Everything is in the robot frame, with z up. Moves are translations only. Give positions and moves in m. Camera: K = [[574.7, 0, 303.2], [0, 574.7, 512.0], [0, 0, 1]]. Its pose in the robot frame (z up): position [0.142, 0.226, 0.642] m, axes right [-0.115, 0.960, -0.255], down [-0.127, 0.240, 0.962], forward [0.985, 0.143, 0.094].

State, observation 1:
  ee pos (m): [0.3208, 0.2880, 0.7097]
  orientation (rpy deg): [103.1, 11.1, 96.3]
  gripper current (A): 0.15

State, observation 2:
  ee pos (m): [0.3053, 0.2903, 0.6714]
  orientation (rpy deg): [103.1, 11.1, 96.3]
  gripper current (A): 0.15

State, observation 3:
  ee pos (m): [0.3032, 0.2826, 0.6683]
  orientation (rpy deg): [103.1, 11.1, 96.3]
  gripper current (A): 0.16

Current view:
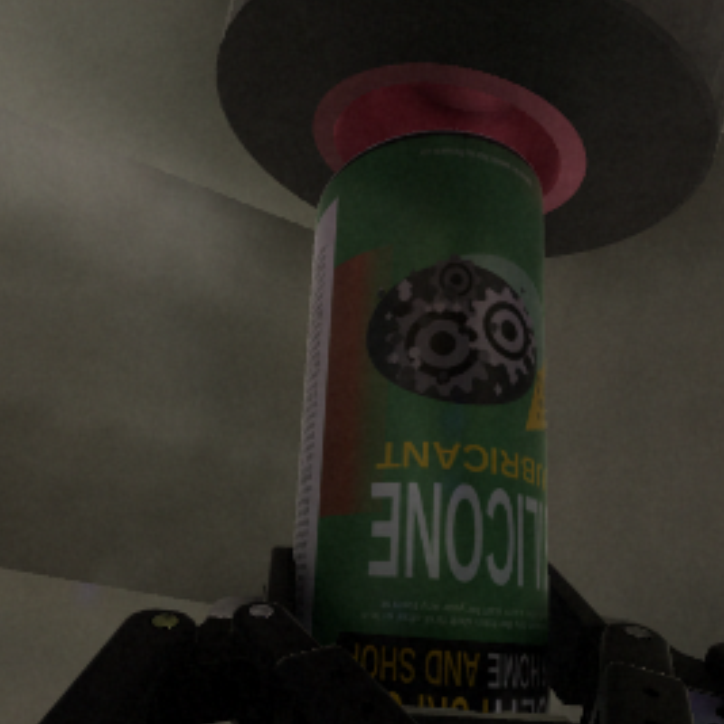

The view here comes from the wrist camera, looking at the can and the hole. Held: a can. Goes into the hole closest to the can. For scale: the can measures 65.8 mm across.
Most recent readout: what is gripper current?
0.16 A
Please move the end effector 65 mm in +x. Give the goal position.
[0.3682, 0.2826, 0.6683]
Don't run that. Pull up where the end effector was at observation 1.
[0.3208, 0.2880, 0.7097]
